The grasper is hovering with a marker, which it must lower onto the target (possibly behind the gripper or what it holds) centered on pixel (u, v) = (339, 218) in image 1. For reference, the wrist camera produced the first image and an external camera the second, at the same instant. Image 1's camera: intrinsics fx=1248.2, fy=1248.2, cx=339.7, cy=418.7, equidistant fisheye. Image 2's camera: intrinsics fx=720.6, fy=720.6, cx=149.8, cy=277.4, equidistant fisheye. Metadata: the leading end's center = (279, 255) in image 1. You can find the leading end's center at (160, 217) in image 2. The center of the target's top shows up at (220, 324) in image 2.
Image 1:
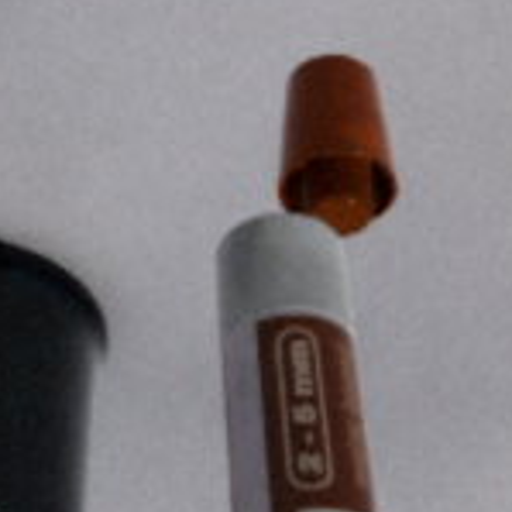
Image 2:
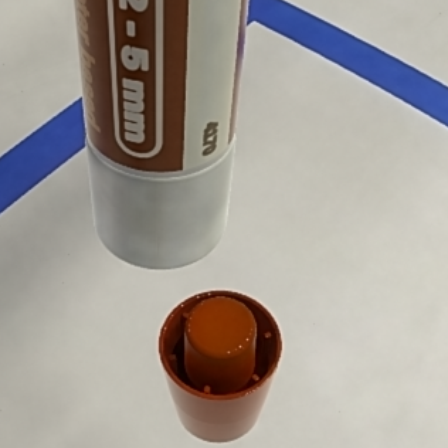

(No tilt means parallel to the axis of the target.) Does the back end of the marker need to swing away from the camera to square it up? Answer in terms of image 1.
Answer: Yes

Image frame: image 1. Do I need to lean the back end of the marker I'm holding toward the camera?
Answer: No.

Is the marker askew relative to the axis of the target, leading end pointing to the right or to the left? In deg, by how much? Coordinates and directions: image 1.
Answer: left, 3°

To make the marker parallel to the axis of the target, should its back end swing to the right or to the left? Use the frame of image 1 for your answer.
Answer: left

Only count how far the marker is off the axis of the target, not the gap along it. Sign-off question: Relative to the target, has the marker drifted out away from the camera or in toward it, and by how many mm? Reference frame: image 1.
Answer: In toward the camera, 8.1 mm

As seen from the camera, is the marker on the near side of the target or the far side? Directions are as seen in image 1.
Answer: near
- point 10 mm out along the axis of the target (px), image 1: (342, 272)
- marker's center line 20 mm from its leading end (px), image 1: (290, 373)
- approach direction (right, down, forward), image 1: [-0.04, -0.86, 0.51]
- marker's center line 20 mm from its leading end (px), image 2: (160, 101)
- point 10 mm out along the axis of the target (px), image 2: (221, 286)
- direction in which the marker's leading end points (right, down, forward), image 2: [0.01, 0.59, 0.81]
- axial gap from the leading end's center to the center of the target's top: 13.0 mm
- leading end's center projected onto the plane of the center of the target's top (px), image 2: (165, 272)
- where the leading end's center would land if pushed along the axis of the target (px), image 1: (277, 184)
